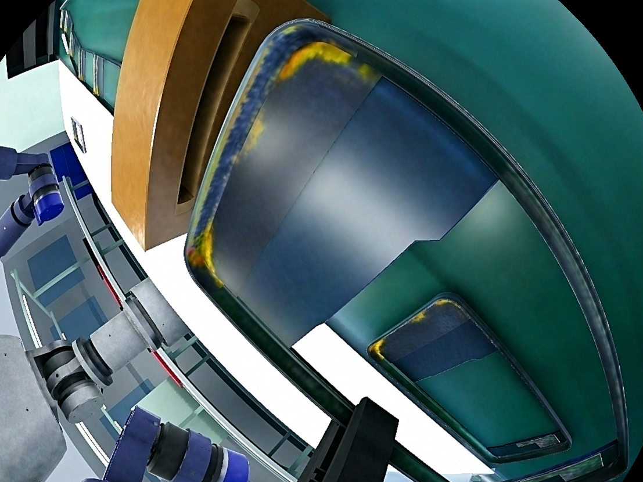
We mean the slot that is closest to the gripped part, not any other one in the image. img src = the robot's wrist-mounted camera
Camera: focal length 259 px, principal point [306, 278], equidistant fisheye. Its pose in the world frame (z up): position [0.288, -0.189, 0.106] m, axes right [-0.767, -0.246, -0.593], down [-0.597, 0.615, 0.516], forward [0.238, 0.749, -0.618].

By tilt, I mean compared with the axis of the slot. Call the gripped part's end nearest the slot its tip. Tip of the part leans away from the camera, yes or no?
No
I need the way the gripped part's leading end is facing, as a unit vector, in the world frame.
[0.98, -0.20, 0.02]
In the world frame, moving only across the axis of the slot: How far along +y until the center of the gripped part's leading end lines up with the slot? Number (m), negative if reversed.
0.0034
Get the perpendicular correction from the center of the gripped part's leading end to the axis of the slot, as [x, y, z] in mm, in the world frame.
[0.4, 3.4, -17.8]
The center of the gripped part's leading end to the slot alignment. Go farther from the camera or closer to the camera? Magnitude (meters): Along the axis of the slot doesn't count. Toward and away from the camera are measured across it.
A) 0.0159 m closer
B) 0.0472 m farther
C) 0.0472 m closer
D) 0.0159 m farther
D
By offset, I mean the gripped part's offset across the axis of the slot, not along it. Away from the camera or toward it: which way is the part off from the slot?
toward
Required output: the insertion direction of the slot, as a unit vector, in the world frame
[0.99, -0.12, 0.00]
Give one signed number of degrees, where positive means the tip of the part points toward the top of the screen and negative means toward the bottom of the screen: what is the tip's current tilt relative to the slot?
3
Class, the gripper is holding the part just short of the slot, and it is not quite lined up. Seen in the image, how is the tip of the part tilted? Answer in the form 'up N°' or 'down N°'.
up 3°
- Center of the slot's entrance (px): [205, 117]
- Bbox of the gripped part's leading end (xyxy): [180, 25, 292, 257]
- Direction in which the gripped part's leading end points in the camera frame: [-0.71, -0.70, 0.07]
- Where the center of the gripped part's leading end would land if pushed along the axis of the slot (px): [160, 118]
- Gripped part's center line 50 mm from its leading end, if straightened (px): [383, 306]
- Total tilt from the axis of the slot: 5°
